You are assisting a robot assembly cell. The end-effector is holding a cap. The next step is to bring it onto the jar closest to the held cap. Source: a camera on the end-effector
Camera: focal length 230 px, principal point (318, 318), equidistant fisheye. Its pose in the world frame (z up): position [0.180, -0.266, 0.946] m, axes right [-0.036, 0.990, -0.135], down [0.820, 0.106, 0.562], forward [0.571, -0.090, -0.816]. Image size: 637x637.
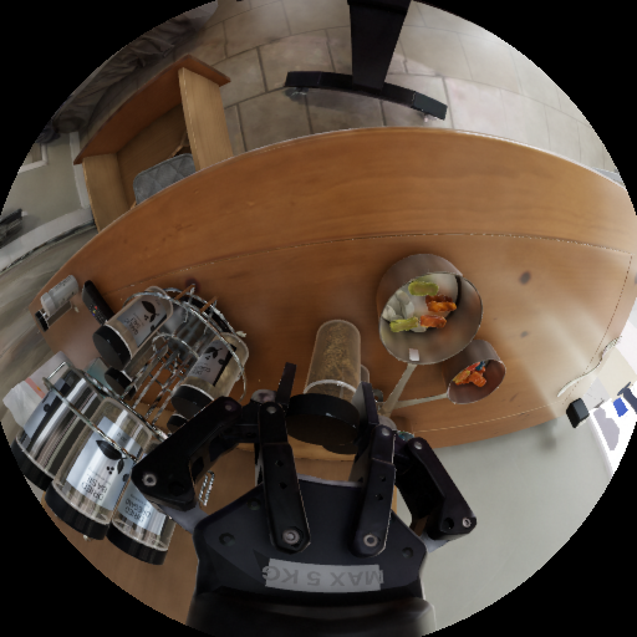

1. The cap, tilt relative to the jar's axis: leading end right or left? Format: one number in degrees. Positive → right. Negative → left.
1
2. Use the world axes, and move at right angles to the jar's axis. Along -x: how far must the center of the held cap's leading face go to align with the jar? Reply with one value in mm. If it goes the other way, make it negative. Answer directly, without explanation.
-25.2
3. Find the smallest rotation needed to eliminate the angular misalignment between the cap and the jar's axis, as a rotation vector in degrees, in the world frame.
[-1, -4, 0]
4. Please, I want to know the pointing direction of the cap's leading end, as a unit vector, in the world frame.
[-0.07, 0.01, -1.00]
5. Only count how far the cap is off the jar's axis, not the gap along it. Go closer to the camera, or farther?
Farther.
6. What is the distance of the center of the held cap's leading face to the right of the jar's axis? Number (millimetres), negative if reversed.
-5.2
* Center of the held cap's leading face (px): (321, 413)
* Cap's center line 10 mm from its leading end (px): (318, 428)
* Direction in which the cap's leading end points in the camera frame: [0.15, -0.61, 0.77]
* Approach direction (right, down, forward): [0.13, -0.56, 0.82]
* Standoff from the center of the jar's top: 28.1 mm
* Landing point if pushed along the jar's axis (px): (326, 378)
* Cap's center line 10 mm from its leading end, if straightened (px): (319, 428)
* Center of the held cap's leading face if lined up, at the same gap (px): (327, 433)
